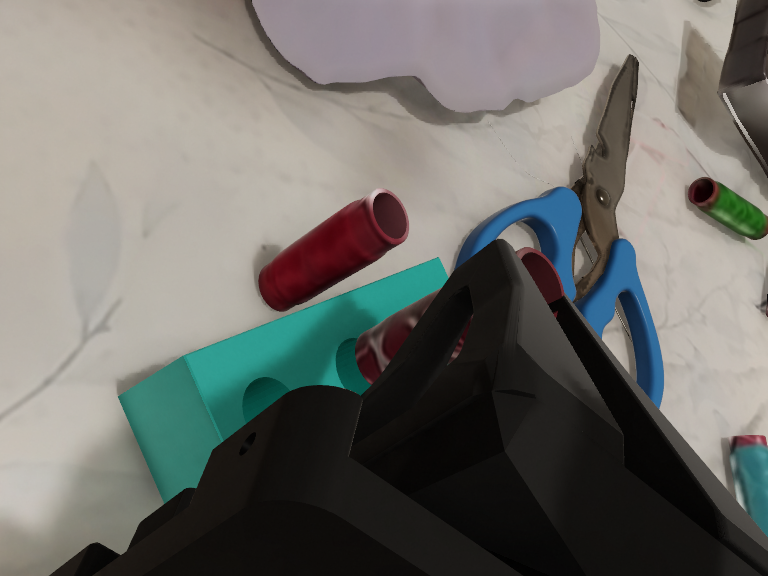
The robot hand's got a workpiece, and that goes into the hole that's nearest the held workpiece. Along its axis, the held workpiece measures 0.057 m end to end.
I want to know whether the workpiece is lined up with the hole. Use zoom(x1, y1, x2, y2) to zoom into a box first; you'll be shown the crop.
zoom(300, 310, 430, 440)
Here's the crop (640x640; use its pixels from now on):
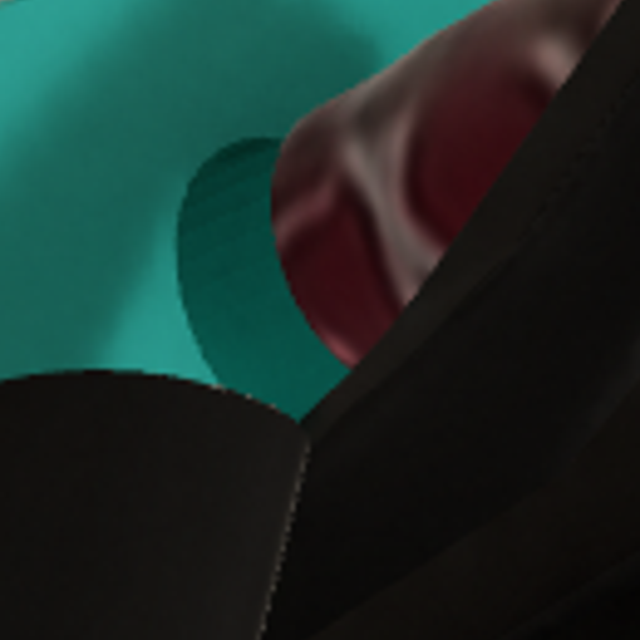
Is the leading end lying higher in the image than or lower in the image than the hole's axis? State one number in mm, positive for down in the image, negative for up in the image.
-0.6
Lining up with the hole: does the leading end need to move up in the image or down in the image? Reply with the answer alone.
down
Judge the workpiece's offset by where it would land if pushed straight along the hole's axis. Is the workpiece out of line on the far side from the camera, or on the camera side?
On the far side from the camera, 2.5 mm.
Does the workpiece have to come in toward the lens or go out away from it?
in
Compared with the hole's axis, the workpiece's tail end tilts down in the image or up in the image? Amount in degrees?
up, 1 degree
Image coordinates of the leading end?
(377, 251)
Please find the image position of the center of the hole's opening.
(301, 297)
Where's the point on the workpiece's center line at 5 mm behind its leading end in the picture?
(435, 224)
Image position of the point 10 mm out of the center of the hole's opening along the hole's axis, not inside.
(418, 247)
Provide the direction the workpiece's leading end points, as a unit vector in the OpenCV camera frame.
[-0.58, 0.34, 0.74]
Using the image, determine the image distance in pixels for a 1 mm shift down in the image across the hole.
19.7
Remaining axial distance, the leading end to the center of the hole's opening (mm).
3.9 mm
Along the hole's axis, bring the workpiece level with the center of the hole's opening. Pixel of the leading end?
(332, 271)
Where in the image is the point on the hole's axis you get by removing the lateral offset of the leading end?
(346, 278)
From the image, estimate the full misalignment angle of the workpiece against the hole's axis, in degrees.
1 degree
